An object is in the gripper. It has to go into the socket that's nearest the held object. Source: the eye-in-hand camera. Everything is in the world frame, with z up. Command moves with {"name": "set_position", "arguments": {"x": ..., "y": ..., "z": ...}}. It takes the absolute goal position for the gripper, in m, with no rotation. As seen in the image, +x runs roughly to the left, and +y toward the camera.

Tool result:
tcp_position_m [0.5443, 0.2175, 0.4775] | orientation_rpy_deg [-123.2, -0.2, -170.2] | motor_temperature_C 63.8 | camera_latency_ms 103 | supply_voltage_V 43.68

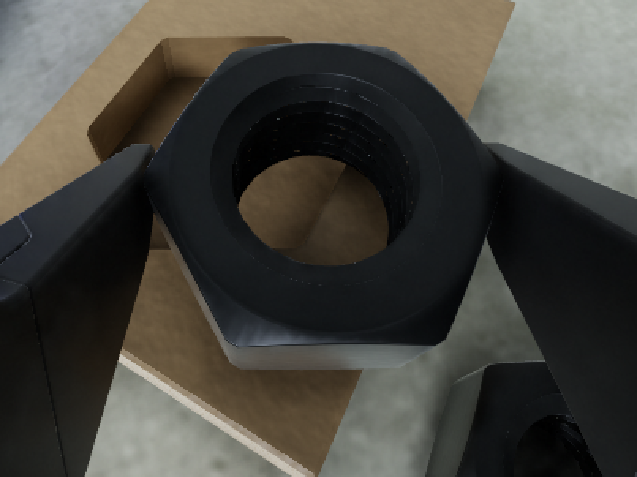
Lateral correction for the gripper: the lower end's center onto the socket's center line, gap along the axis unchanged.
{"name": "set_position", "arguments": {"x": 0.5664, "y": 0.1963, "z": 0.4775}}
